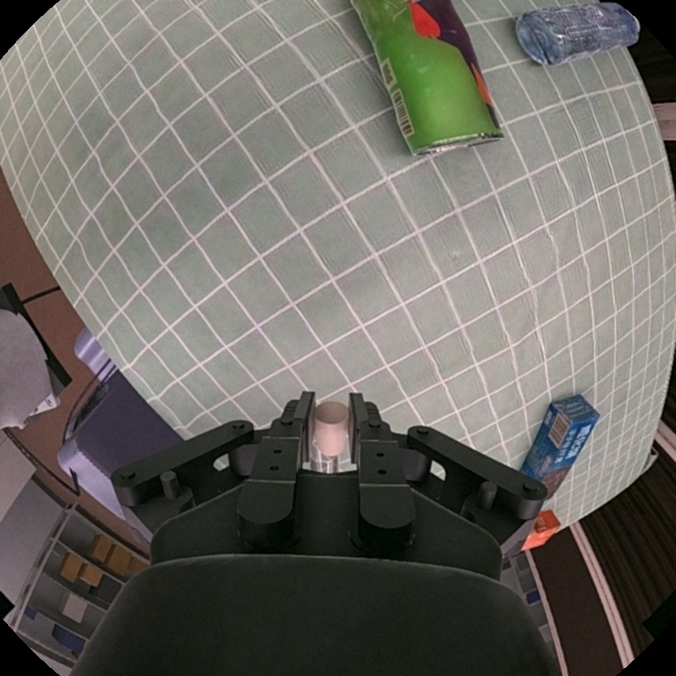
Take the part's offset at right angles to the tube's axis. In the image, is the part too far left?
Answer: No
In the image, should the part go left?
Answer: Yes
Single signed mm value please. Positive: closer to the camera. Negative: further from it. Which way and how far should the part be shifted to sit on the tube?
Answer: -1.8
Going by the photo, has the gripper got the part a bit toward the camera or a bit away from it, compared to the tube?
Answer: A bit toward the camera, 1.8 mm.
